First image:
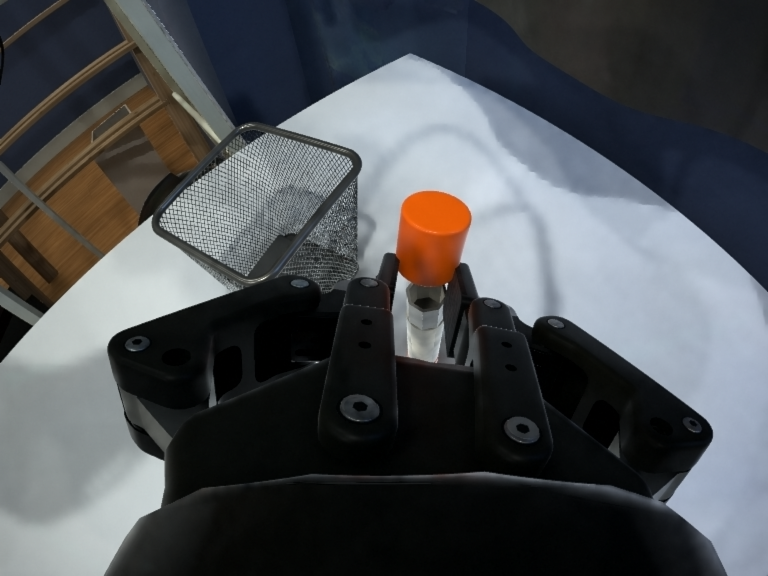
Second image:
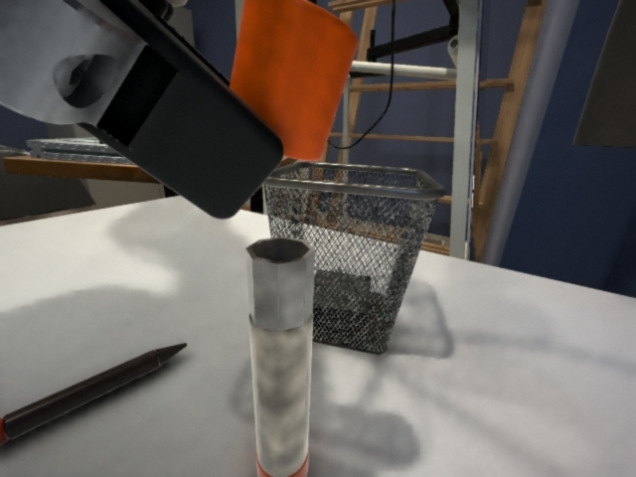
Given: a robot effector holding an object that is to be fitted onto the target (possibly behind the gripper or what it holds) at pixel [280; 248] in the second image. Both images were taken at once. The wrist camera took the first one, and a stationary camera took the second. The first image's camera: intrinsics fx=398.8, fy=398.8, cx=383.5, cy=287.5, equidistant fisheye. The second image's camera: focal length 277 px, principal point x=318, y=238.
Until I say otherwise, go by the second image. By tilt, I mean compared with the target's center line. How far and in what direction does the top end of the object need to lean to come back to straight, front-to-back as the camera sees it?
6° away from the camera

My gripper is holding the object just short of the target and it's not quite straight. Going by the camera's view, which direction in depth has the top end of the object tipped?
Toward the camera

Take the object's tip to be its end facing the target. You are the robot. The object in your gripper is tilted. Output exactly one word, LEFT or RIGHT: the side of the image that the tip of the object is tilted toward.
LEFT

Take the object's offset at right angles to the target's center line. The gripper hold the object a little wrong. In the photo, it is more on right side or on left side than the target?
Left side

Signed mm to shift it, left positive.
-1.6 mm

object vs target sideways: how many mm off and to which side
1.6 mm, left
